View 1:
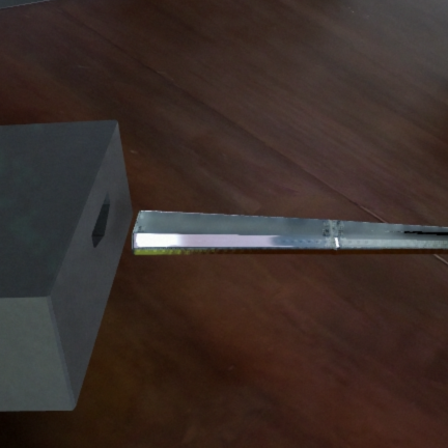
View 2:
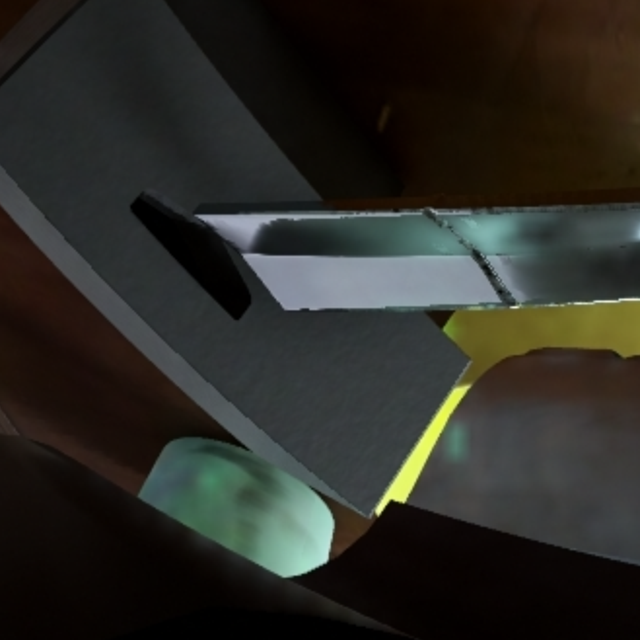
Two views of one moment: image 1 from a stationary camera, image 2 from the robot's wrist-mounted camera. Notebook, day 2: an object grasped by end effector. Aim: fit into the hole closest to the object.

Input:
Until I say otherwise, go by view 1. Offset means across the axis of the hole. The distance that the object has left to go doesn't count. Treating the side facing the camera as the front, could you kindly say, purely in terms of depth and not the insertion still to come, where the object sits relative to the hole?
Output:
In front of it
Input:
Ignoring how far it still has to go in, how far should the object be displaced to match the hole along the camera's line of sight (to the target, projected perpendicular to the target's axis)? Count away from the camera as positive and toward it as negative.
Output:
+0.9 mm
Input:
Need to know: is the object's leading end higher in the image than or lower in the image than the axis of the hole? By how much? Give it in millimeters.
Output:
lower, 3.0 mm
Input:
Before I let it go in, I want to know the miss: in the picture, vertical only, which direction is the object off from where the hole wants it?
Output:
Down
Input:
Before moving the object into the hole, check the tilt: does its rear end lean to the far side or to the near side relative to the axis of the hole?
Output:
far side
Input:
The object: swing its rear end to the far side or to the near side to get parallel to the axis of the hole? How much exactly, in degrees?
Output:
near side, 5°
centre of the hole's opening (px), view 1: [102, 223]
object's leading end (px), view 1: [132, 234]
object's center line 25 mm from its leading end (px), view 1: [232, 235]
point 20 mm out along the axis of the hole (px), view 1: [180, 220]
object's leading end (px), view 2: [242, 254]
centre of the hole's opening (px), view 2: [199, 247]
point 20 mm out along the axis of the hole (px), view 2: [259, 264]
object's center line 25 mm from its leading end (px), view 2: [337, 254]
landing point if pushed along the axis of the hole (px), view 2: [220, 249]
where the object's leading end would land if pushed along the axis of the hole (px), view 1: [101, 235]
